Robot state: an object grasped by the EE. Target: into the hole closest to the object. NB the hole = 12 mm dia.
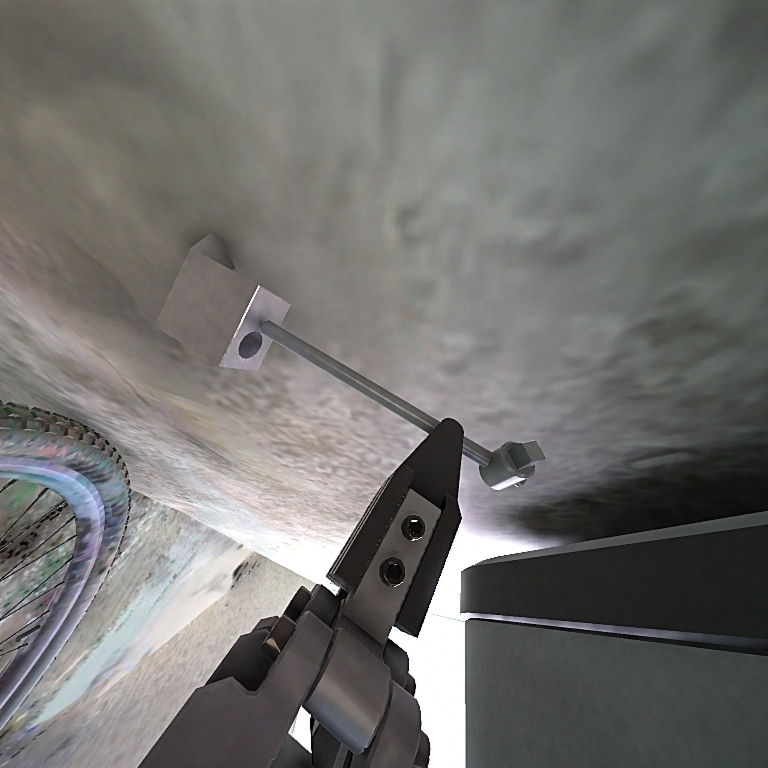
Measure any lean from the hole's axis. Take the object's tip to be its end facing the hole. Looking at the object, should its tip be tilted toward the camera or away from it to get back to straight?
away
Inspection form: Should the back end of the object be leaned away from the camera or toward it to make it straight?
The back end should be leaned 4° toward the camera.
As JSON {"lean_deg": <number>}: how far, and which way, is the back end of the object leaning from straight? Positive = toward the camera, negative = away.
{"lean_deg": -4}
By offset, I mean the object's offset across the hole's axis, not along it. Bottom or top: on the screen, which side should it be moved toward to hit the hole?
bottom
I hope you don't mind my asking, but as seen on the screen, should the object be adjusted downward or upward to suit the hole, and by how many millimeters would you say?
Downward, 9.2 mm
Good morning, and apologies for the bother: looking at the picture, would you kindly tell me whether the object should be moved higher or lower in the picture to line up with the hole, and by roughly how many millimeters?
Lower, by 9.2 mm
